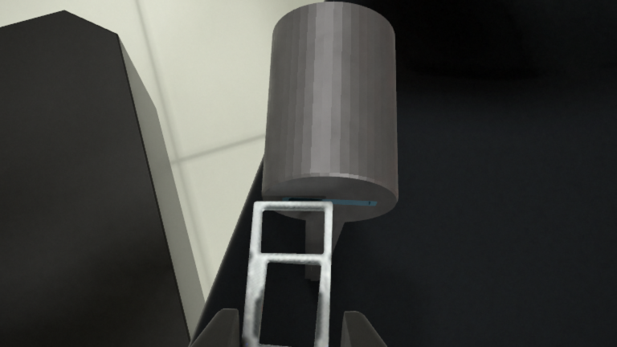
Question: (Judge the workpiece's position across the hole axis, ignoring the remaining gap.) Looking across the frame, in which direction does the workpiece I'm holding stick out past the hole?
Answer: To the left.
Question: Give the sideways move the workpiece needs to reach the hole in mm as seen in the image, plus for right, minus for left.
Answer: +7 mm
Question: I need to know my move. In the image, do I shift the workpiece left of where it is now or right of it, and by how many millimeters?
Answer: Right of it, 7 mm
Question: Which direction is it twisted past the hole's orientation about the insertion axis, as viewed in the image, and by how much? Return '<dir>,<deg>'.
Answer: counterclockwise,6
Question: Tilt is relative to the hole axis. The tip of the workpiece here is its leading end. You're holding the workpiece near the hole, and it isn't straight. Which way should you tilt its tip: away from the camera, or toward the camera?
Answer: away
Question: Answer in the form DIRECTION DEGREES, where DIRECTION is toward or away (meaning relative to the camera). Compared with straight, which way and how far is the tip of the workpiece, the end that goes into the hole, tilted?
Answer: toward 2
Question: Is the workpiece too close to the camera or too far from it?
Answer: Too close
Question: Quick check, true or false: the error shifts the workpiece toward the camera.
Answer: True
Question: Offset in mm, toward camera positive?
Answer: 5 mm
